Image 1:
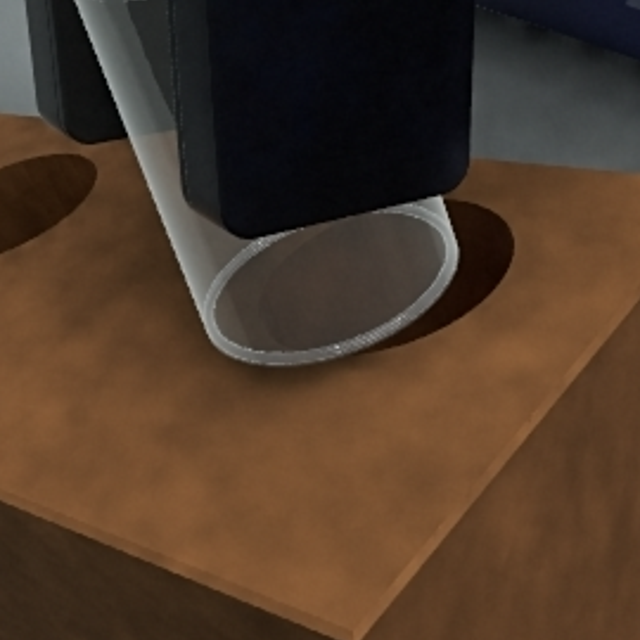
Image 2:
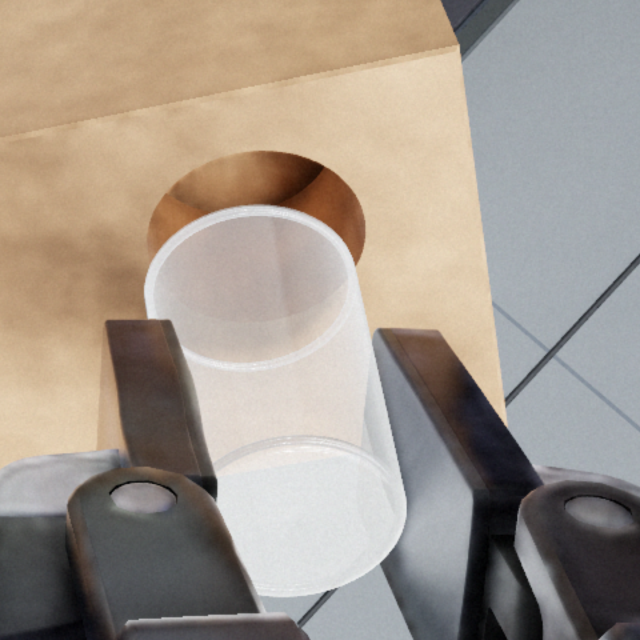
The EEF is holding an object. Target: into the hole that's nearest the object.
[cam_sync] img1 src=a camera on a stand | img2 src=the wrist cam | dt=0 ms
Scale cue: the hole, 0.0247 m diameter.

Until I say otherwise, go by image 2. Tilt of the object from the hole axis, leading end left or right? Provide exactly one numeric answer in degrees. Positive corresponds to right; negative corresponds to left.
-1
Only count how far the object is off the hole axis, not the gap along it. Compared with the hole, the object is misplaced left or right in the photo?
Left
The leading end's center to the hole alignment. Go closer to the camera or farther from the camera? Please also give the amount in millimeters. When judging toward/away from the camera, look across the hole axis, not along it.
Closer, 5.2 mm
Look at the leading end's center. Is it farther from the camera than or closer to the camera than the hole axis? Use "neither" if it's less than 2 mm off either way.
Farther
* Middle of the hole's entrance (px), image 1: [383, 272]
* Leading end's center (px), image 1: [329, 282]
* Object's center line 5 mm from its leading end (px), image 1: [313, 237]
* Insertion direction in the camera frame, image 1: [0.30, 0.76, 0.58]
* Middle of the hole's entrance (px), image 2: [255, 239]
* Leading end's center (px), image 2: [250, 288]
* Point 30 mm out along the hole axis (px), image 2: [290, 435]
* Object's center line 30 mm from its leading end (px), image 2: [287, 490]
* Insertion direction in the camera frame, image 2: [0.00, -0.53, 0.85]
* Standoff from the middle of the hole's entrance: 2.2 mm
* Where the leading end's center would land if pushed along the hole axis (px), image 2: [248, 276]
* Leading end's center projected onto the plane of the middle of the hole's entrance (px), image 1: [336, 301]
